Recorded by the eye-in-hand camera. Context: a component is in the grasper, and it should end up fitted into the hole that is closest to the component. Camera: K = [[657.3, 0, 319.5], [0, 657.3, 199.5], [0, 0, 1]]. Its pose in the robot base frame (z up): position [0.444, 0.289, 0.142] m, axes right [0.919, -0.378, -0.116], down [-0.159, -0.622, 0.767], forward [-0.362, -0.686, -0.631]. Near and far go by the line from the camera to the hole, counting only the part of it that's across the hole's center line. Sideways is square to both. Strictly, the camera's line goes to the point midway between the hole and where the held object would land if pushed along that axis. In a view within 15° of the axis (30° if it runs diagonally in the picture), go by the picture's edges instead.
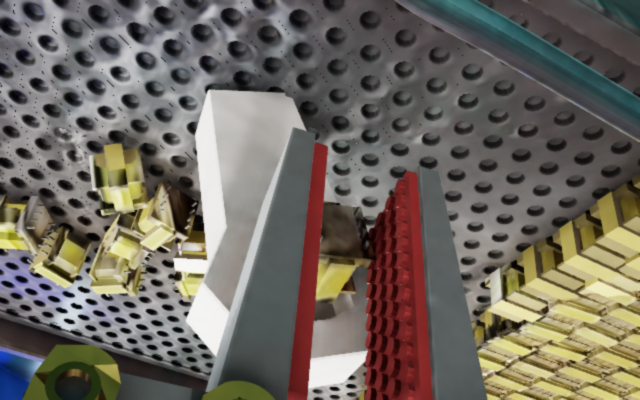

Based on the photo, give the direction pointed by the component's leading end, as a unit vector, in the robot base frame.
[-0.65, -0.75, 0.16]

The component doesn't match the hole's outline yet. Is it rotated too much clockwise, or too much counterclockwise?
It's rotated too much clockwise.

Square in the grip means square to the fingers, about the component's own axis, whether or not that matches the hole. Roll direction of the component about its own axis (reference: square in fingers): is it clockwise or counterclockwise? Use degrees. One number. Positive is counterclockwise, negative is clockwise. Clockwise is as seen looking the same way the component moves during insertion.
+13

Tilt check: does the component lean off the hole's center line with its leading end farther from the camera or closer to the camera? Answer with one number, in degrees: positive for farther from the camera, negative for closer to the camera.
-8

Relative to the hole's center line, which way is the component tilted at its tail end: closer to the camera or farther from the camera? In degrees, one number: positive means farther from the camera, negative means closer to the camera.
+8

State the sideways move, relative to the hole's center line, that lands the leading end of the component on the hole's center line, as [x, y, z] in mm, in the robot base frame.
[-1.4, 1.3, -0.5]
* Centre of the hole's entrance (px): [302, 274]
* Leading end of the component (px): [315, 270]
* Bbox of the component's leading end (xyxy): [280, 239, 350, 303]
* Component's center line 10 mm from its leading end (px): [330, 241]
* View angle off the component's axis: 44°
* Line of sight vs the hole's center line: 35°
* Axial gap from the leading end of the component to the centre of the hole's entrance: 3.7 mm
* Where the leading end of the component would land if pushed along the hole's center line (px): [309, 278]
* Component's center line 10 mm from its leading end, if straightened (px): [330, 247]
